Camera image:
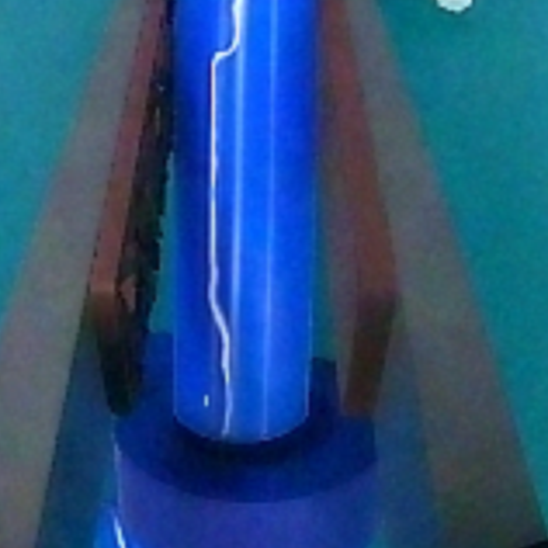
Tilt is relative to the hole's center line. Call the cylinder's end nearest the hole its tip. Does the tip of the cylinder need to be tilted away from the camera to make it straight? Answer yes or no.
yes

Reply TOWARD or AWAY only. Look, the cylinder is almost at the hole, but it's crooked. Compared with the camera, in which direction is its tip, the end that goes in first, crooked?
TOWARD

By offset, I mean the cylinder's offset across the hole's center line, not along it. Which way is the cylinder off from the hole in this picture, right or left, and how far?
Left, 1.9 mm

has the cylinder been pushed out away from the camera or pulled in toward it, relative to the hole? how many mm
pulled in toward the camera, 3.3 mm
